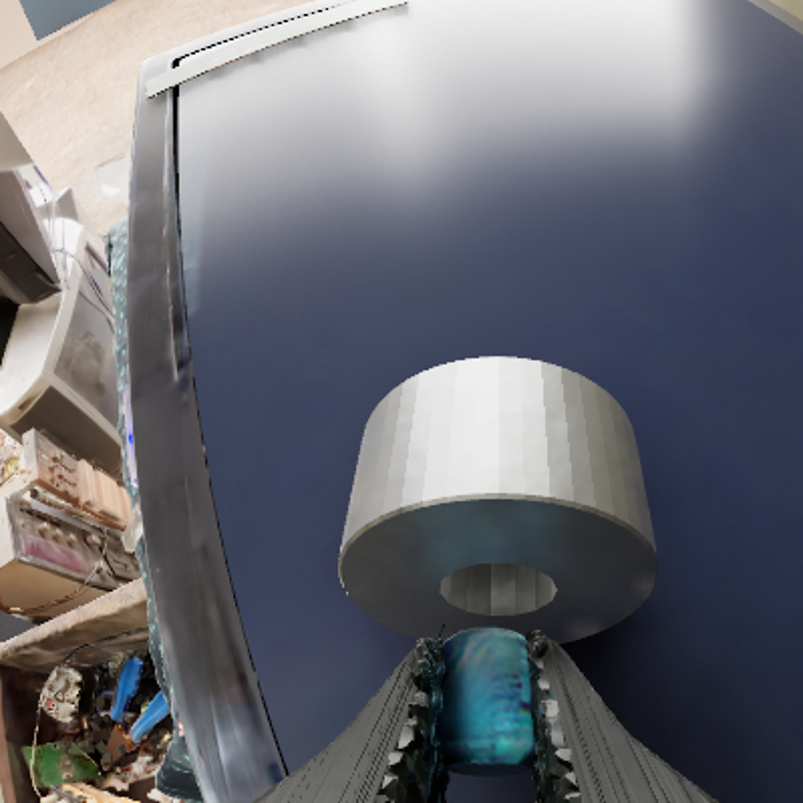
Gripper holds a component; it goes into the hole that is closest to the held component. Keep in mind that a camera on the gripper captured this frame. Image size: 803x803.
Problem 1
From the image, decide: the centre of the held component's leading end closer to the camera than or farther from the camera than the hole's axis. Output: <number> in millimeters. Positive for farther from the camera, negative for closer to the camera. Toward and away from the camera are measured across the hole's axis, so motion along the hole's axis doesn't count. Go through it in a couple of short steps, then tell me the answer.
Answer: Leading end at (488, 642), hole at (498, 591)
Gap along the axis ≈ 10.8 mm
Pushed straight in, it lands at (488, 586)
Its miss has a component of 4.9 px closer to the camera
Scale that way ≈ 2.62 px/mm
Offset = 4.9 / 2.62 = 1.9 mm
Answer: -1.9

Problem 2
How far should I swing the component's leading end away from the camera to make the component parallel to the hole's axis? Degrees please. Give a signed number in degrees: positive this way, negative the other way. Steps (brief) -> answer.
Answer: If it were straight, the component would be seen about 67° from end-on
It's seen about 66° from end-on
Its back end leans 67 - 66 = 1° closer to the camera, so its leading end points farther from the camera
Answer: -1

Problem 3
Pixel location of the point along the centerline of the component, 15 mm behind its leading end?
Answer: (487, 727)

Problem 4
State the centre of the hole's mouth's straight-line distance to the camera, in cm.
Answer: 11.0 cm

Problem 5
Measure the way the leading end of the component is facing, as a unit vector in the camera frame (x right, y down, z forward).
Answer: [0.00, -0.69, 0.72]

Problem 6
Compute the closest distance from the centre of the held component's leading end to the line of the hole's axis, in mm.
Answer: 2.5
